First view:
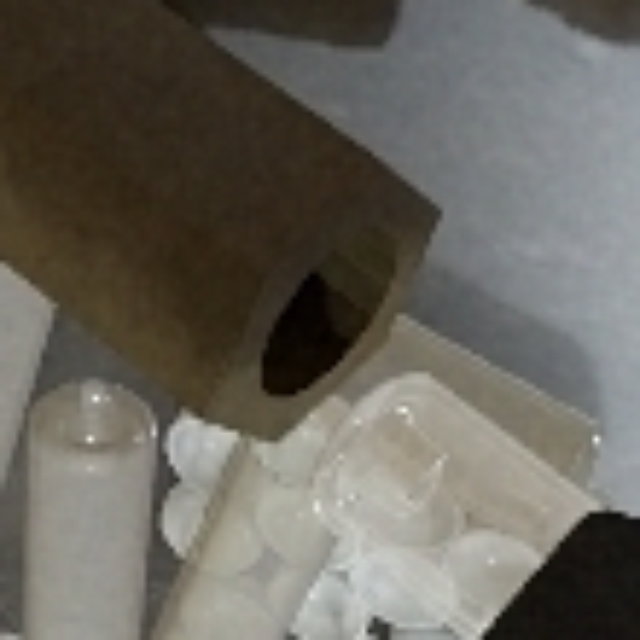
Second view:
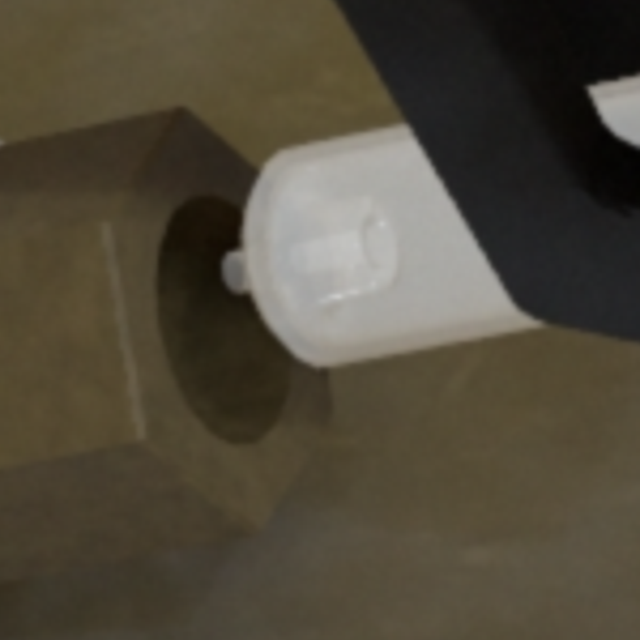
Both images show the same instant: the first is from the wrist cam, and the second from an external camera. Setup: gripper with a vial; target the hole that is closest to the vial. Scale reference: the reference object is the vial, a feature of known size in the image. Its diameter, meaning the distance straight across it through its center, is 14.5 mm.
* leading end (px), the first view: (319, 405)
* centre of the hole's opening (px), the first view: (330, 314)
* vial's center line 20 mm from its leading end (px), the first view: (511, 556)
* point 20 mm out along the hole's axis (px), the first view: (519, 455)
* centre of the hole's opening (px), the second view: (224, 319)
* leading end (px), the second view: (233, 272)
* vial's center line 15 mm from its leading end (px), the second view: (431, 233)
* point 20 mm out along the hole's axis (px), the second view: (485, 267)
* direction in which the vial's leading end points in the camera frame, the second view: [-0.87, 0.19, 0.45]
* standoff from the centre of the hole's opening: 4.9 mm
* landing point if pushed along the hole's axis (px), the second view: (169, 285)
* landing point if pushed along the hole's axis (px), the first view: (274, 371)
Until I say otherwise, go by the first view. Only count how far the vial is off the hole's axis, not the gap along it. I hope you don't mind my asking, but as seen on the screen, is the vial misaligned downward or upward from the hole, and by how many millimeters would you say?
Downward, 6.4 mm
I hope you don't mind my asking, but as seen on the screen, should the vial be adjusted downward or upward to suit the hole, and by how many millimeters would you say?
Upward, 6.4 mm
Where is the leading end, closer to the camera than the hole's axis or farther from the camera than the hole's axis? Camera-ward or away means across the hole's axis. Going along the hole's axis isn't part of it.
closer
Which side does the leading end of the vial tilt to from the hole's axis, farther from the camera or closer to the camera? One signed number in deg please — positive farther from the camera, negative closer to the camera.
0
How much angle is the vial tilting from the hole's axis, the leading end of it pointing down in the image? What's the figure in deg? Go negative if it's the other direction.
0
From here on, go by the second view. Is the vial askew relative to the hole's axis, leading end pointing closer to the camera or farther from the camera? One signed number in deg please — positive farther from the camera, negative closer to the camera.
0
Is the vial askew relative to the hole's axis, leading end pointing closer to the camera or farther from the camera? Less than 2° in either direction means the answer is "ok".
ok
